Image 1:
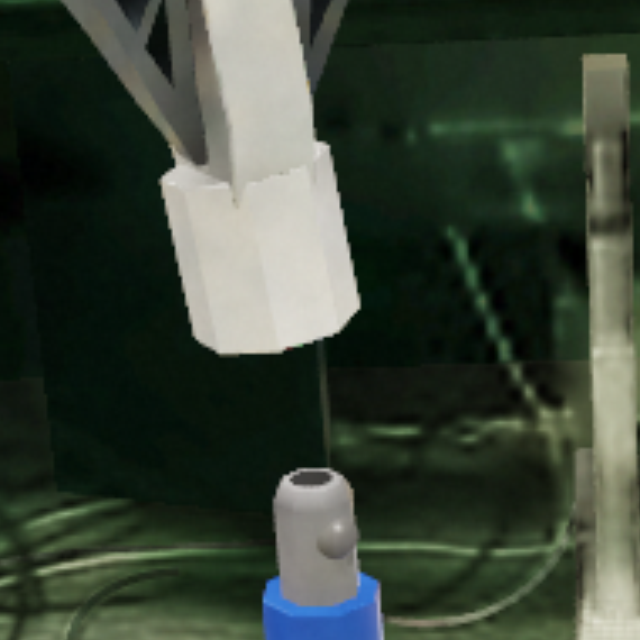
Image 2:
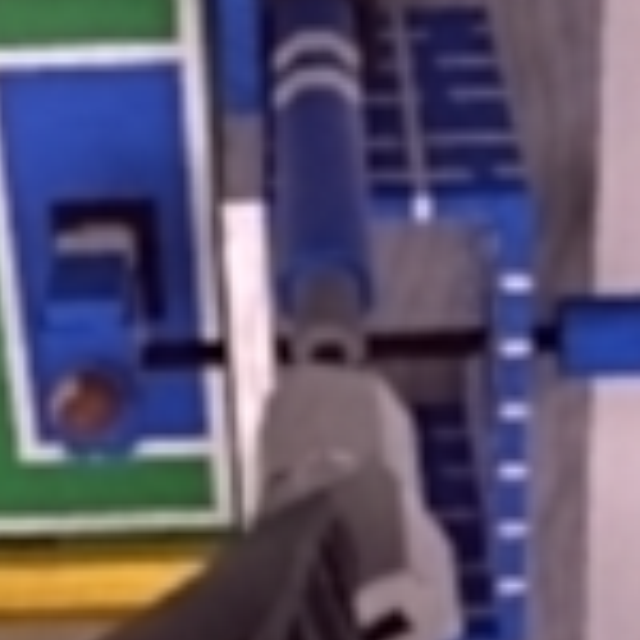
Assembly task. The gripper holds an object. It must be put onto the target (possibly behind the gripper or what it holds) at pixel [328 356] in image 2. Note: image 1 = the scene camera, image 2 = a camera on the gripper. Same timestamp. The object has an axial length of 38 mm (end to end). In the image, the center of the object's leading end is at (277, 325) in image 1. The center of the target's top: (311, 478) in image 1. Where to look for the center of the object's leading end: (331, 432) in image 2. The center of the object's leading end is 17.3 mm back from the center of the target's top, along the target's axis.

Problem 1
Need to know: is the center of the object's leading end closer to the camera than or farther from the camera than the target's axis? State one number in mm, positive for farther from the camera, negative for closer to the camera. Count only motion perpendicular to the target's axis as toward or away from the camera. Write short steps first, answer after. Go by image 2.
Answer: Image 2: leading end at (331, 432), target at (328, 356)
Image 1: leading end at (277, 325), target at (311, 478)
Let g be the gap along the axis, d the offset away from image 2's camera, and s the offset to the right in image 2
s ≈ 0.0 mm
In image 2 it looks 8.2 mm out along the axis: 0.58 g + 0.82 d = 8.2
In image 1 it looks 16.0 mm out along the axis: 0.92 g - 0.05 d + 0.39 s = 16.0
Solving: g = 17.3 mm, d = -2.2 mm
So: -2.2
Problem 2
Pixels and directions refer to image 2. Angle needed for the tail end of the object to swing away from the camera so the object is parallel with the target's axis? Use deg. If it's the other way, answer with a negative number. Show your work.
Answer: Leading end at (331, 432)
10 mm back along its center line: (333, 482)
If it were straight, that would be at (333, 491)
The difference has a component of 8.7 px closer to the camera
At about 7.68 px/mm, that's 8.7 / 7.68 = 1.1 mm
Its tail end leans asin(1.1 / 10) = 6° that way, so its leading end points farther from the camera
So: 6
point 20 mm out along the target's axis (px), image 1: (296, 300)
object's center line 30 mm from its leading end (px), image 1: (220, 47)
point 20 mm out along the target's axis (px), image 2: (333, 464)
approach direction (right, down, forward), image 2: [0.00, -0.46, 0.89]
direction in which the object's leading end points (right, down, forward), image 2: [0.00, -0.36, 0.93]
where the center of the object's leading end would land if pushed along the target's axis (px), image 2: (327, 340)
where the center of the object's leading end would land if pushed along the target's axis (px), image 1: (290, 478)
